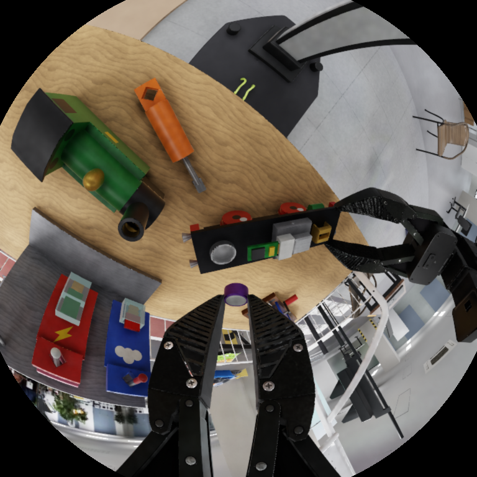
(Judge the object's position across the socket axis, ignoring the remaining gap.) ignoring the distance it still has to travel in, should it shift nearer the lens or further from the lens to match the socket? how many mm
nearer the lens, 4.5 mm
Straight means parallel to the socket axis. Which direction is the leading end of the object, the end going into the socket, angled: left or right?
right
